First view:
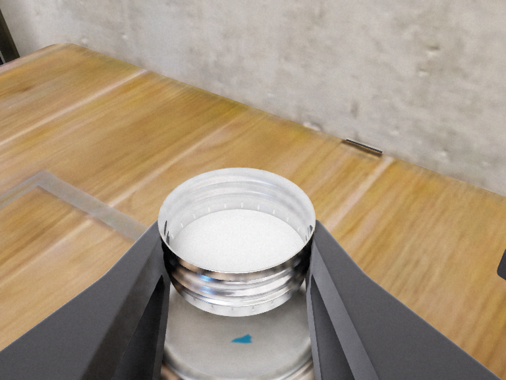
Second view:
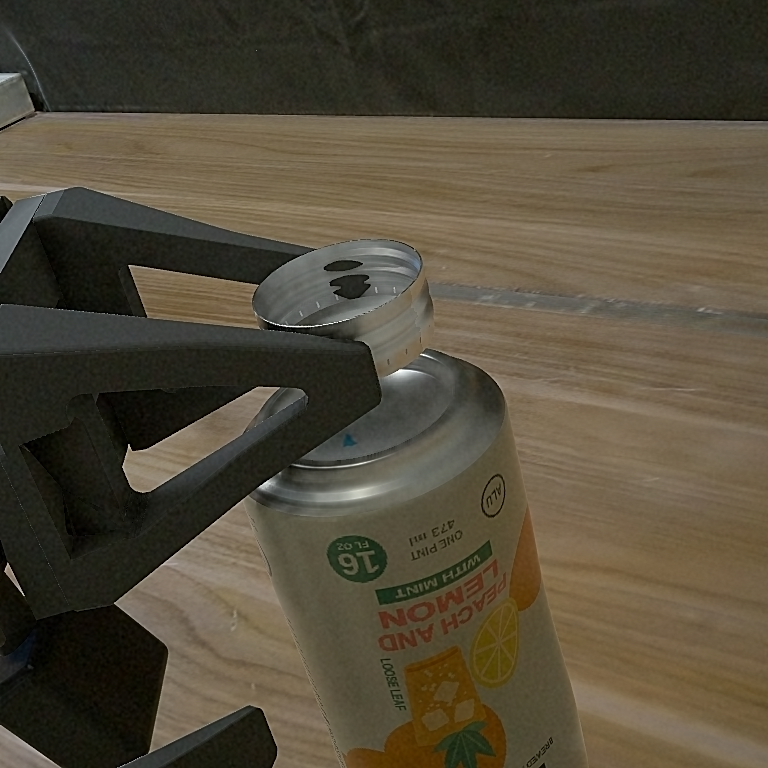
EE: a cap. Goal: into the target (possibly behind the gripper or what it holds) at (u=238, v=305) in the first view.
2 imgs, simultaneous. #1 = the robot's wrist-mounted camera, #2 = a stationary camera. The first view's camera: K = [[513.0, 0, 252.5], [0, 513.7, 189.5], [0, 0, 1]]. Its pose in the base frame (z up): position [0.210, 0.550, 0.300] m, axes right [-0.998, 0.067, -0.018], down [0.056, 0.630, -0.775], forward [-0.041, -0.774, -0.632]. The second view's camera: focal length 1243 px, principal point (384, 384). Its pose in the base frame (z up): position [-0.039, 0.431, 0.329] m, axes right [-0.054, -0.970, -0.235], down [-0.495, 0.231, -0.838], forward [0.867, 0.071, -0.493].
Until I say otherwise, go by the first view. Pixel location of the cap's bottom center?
(237, 261)

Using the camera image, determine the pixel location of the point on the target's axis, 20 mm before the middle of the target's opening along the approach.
(235, 255)

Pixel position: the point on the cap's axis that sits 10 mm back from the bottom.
(237, 234)

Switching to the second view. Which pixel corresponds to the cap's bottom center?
(355, 345)

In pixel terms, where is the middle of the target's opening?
(359, 401)

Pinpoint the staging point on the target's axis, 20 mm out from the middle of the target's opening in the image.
(338, 328)

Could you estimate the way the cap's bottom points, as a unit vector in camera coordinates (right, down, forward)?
[0.23, 0.83, 0.51]

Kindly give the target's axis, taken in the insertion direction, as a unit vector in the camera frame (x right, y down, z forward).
[0.23, 0.84, 0.49]

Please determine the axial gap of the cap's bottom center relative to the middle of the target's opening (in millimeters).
14.9 mm

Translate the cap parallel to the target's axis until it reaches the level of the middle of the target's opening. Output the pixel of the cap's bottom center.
(371, 400)

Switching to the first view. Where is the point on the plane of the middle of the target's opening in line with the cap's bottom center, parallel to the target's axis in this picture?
(239, 297)

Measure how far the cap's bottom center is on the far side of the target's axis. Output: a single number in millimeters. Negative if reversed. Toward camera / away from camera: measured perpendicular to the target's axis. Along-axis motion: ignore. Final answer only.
2.7

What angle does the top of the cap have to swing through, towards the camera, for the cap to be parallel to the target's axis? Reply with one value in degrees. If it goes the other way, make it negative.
0
